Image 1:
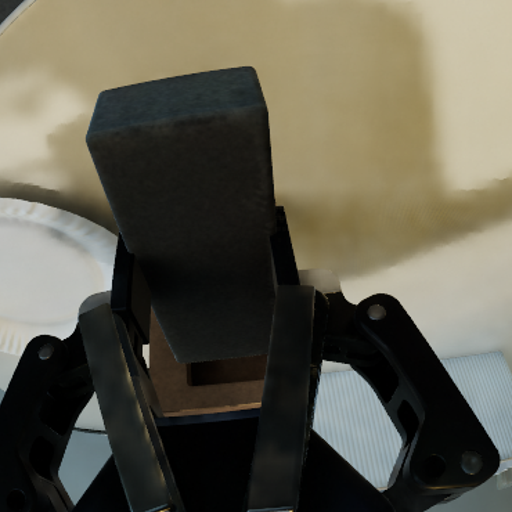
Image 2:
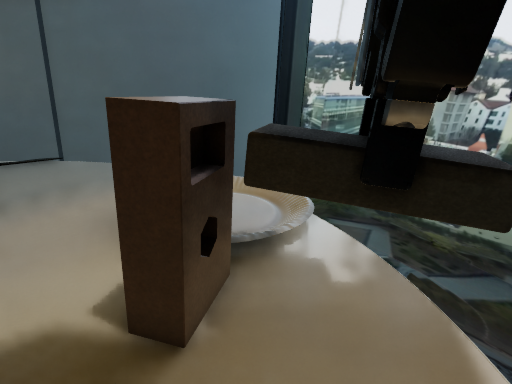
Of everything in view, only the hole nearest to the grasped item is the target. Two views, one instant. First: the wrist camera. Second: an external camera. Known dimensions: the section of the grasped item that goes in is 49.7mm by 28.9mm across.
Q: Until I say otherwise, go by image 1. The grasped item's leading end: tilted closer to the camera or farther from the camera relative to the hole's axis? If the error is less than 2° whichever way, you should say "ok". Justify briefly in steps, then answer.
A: If it were straight, the grasped item would be seen about 29° from end-on
It's seen about 32° from end-on
Its tail end leans 32 - 29 = 3° farther from the camera, so its leading end points closer to the camera
=> Closer
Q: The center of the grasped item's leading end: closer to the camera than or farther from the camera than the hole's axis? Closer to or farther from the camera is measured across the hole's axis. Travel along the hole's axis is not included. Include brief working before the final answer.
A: Image 1: leading end at (227, 334), hole at (233, 356)
Image 2: leading end at (256, 150), hole at (210, 149)
Let g be the gap along the axis, d the offset away from image 1's camera, and s the offset to the right in image 1
s ≈ -0.9 mm
In image 1 it looks 10.6 mm out along the axis: 0.44 g + 0.9 d = 10.6
In image 2 it looks 26.5 mm out along the axis: 0.92 g + 0.12 d - 0.36 s = 26.5
Solving: g = 28.7 mm, d = -2.3 mm
=> Closer
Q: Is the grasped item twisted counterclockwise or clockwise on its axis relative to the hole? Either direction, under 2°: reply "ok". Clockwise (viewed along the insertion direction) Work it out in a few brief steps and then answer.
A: Across its leading end, its midline runs from (177, 341) to (278, 327)
Matched to the hole, that would run from (177, 340) to (278, 328)
So it's rolled about 1° counterclockwise
=> ok
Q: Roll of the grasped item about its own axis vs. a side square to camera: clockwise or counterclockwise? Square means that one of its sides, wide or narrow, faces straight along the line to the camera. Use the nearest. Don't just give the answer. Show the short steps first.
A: Across its leading end, its midline runs from (177, 341) to (278, 327)
Square to the camera, that would run from (177, 345) to (277, 323)
So it's rolled about 6° clockwise
=> Clockwise
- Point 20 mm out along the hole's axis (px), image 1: (230, 338)
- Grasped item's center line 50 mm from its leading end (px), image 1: (212, 267)
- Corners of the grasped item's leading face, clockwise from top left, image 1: (176, 316), (274, 303), (282, 353), (177, 366)
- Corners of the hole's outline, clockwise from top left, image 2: (190, 128), (225, 120), (224, 165), (190, 186)
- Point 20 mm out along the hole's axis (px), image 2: (241, 153)
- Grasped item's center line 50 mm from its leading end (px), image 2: (344, 164)
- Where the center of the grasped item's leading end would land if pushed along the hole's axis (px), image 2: (210, 145)
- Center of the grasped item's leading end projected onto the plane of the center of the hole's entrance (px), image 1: (233, 360)
